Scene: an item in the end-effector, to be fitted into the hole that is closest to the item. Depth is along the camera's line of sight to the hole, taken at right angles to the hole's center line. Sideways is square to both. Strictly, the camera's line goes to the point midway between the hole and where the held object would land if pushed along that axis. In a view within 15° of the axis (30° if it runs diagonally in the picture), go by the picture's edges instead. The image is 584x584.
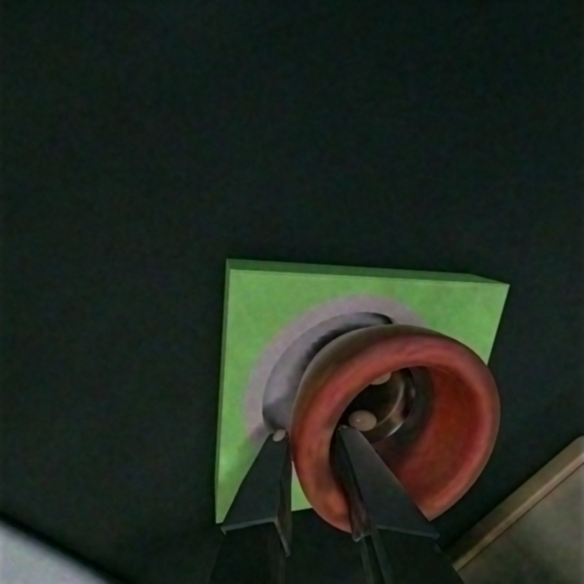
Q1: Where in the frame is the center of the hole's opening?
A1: x=349, y=395
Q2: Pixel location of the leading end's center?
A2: x=361, y=390
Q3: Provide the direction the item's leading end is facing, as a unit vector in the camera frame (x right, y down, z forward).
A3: [-0.24, -0.21, 0.95]
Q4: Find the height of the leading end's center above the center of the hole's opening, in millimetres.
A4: 2 mm
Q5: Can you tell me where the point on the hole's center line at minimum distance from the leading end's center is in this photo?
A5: x=352, y=399
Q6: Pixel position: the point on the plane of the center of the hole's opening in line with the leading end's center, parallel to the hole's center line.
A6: x=359, y=387
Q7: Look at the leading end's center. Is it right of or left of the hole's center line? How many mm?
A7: Right, 5 mm
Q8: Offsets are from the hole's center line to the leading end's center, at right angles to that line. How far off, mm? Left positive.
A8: -5 mm
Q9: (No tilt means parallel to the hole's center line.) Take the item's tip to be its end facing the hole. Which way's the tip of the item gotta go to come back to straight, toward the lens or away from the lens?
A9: Toward
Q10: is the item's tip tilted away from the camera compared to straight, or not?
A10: yes
